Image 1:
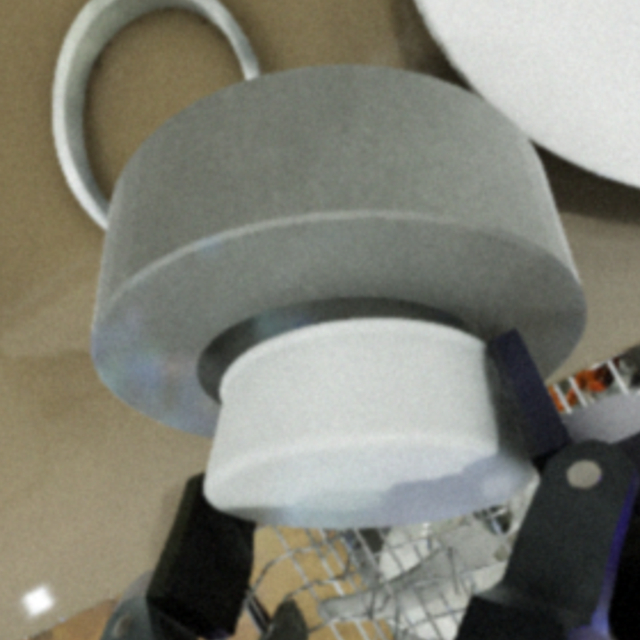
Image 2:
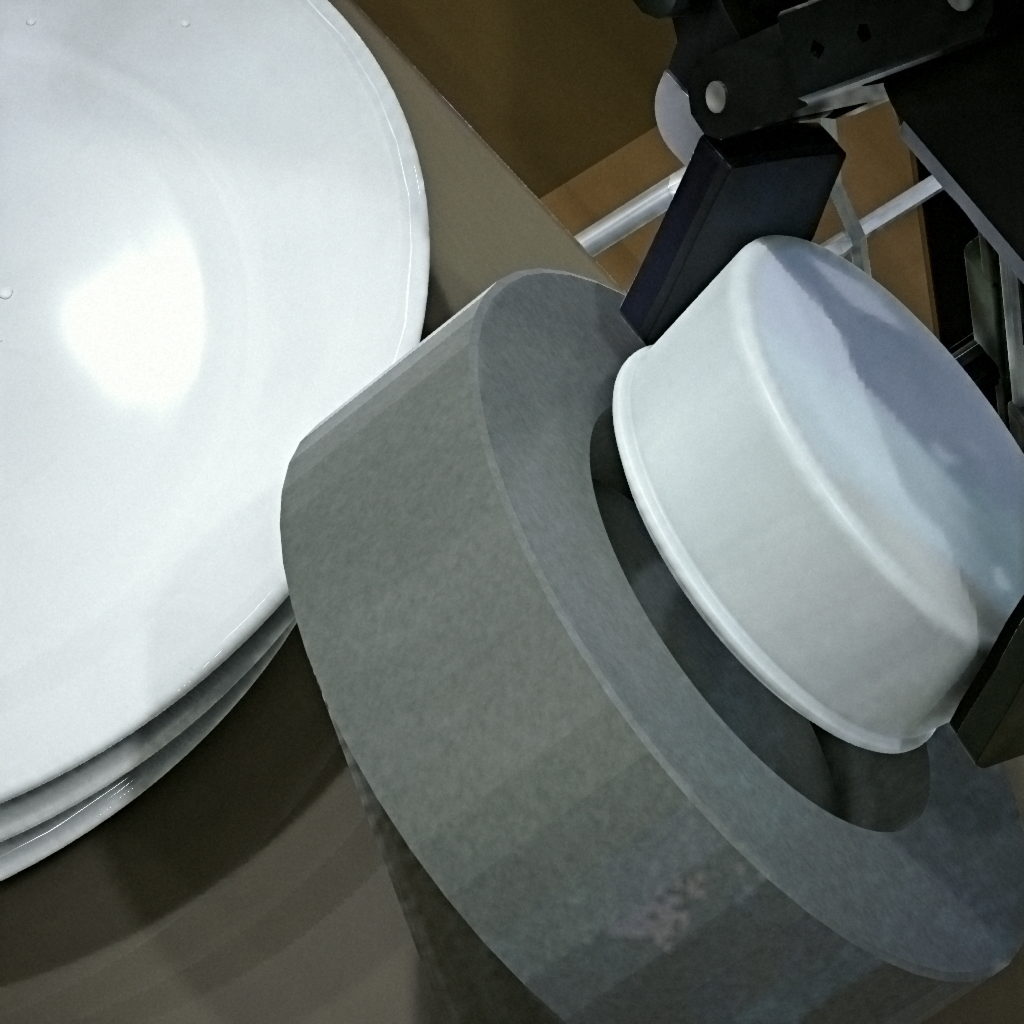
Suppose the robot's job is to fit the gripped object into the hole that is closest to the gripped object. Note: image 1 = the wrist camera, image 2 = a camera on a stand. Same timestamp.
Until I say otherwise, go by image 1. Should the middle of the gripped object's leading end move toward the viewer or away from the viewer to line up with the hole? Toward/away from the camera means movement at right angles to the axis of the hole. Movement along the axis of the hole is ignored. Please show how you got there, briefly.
Image 1: leading end at (360, 386), hole at (340, 376)
Image 2: leading end at (766, 556), hole at (763, 612)
Let g be the gap along the axis, d the offset away from image 1's camera, and s the offset to the right in image 1
s ≈ 4.9 mm
In image 1 it looks 2.8 mm out along the axis: 0.9 g + 0.43 d - 0.01 s = 2.8
In image 2 it looks -6.2 mm across the axis (down is positive): 0.73 d - 0.68 s = -6.2
Solving: g = 5.0 mm, d = -3.9 mm
Answer: away

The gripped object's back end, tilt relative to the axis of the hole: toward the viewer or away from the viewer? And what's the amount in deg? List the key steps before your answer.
If it were straight, the gripped object would be seen about 66° from end-on
It's seen about 64° from end-on
Its back end leans 66 - 64 = 2° toward the viewer, so its leading end points away from the viewer
Answer: toward, 2°

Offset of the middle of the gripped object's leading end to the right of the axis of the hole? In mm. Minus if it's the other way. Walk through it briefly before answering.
Leading end at (360, 386), hole at (340, 376)
Gap along the axis ≈ 5.0 mm
Pushed straight in, it lands at (358, 368)
Its miss has a component of 18.9 px to the right
Scale that way ≈ 3.86 px/mm
Offset = 18.9 / 3.86 = 4.9 mm
Answer: 4.9

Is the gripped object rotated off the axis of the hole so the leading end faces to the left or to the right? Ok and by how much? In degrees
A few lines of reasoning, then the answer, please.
Leading end at (360, 386)
20 mm back along its center line: (365, 462)
If it were straight, that would be at (367, 463)
The difference has a component of 2.2 px to the left
At about 4.26 px/mm, that's 2.2 / 4.26 = 0.5 mm
Its back end leans asin(0.5 / 20) = 1° that way, so its leading end points to the right
Answer: right, 1°
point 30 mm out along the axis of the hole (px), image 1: (349, 489)
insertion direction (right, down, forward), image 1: [-0.06, -0.90, 0.43]
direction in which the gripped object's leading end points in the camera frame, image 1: [-0.04, -0.89, 0.45]
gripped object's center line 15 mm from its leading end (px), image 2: (845, 498)
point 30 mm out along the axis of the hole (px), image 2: (926, 494)
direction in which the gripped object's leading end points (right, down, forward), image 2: [-0.72, 0.55, 0.43]
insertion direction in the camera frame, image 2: [-0.73, 0.56, 0.40]
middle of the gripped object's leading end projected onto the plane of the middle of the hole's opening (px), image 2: (740, 575)
